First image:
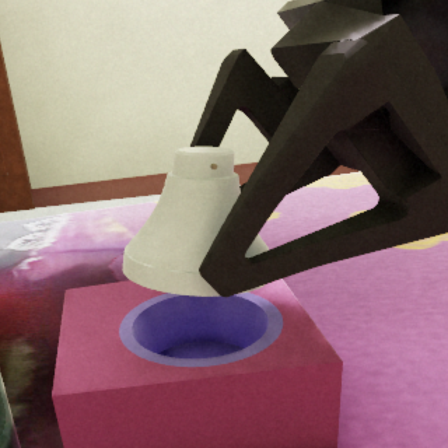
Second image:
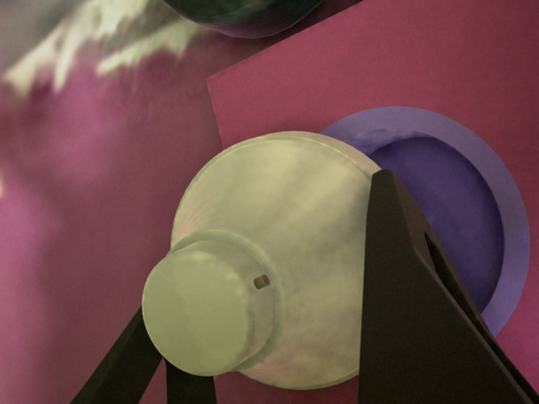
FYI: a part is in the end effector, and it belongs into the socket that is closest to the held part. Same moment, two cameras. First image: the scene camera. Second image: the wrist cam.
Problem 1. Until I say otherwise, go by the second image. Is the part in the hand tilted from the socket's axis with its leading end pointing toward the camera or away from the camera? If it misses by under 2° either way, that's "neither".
away

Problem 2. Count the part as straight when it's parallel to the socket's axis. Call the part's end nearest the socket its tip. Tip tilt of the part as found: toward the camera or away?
As found, the tip is tilted 5° away from the camera.

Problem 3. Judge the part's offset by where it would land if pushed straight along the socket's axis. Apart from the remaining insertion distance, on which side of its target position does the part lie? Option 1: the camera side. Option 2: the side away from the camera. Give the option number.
2

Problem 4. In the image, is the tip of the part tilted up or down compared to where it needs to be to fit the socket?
up

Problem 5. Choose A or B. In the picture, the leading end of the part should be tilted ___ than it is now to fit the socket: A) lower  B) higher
A
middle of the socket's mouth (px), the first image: (198, 322)
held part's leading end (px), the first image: (195, 270)
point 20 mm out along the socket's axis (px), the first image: (195, 282)
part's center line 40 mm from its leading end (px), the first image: (202, 170)
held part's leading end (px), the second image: (294, 257)
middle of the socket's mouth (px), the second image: (386, 241)
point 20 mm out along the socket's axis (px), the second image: (357, 245)
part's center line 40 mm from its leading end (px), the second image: (214, 303)
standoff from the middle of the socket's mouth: 31.0 mm
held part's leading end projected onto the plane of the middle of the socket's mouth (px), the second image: (347, 248)
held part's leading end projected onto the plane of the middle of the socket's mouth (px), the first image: (199, 335)

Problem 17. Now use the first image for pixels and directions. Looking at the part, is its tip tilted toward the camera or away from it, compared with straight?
toward

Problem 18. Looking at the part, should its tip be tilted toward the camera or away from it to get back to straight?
away

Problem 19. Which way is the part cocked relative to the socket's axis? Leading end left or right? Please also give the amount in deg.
left, 8°

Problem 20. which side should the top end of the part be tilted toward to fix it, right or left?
left
